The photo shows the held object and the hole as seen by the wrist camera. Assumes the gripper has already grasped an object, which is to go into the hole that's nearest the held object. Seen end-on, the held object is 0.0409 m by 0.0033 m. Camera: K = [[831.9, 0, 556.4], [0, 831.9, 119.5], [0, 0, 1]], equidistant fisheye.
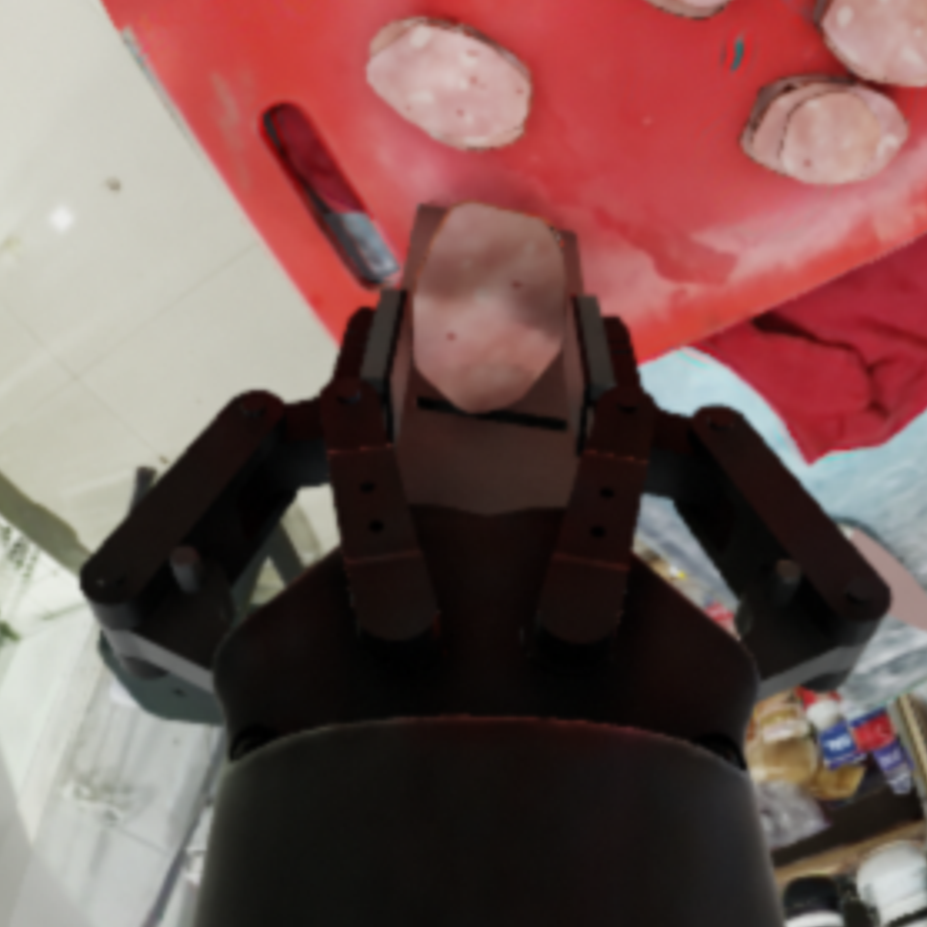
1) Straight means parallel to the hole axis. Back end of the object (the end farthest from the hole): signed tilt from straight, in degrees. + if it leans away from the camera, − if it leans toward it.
-3°

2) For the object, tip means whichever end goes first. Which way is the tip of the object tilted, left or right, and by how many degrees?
Right, 13 degrees

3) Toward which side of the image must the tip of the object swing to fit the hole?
Left

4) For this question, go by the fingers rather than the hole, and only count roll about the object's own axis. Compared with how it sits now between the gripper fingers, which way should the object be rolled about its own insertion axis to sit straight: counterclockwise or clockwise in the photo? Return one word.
clockwise

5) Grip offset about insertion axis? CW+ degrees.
-19°

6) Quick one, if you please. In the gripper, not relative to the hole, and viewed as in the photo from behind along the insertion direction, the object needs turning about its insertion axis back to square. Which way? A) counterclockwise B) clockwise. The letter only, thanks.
B

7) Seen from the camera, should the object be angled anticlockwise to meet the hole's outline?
No

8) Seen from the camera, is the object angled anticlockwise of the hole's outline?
Yes

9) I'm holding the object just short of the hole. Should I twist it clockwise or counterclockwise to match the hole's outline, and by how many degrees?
Clockwise, 20 degrees.
